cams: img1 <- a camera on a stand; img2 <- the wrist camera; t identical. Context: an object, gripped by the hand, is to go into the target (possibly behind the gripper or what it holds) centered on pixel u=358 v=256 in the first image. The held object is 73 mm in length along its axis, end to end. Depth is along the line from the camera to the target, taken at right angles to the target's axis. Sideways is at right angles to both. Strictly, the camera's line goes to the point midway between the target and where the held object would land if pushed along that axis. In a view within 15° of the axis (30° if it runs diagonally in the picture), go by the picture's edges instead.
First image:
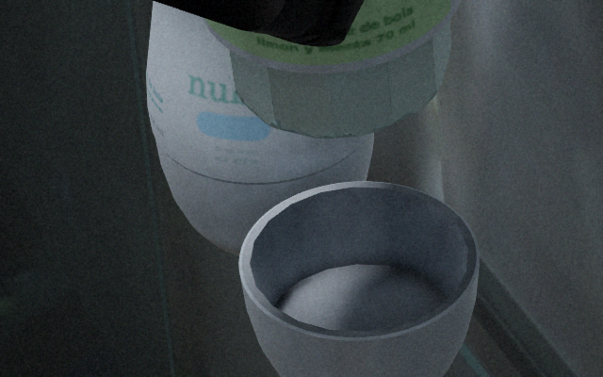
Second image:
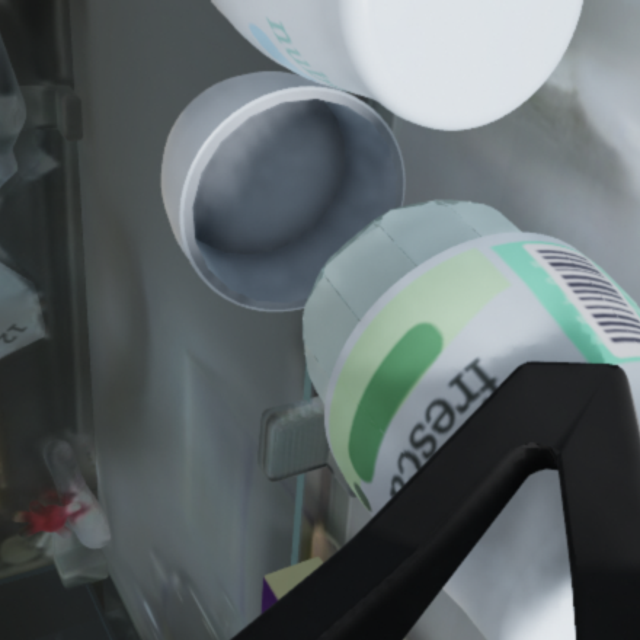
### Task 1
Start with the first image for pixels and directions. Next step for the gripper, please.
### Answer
Swing the object's tail end 2° right and 4° to the far side, pivoting on its leading end. Shift the object 2.1 mm right and 1.2 mm to the near side. Then push it straight in.
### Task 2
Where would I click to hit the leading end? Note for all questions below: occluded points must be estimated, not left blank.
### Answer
(339, 63)
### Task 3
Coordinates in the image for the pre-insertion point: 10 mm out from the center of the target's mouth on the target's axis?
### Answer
(357, 222)
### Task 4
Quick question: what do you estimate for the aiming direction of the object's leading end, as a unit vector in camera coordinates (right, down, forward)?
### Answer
[0.09, 0.72, 0.69]
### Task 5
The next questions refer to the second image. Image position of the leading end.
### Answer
(419, 309)
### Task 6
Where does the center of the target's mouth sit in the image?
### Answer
(301, 206)
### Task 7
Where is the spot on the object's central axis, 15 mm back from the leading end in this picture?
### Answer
(458, 353)
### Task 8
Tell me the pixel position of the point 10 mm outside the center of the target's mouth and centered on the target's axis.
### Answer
(321, 224)
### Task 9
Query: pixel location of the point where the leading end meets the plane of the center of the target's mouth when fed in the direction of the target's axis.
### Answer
(295, 198)
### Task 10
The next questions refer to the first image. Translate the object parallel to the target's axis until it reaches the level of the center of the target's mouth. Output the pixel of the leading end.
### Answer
(349, 253)
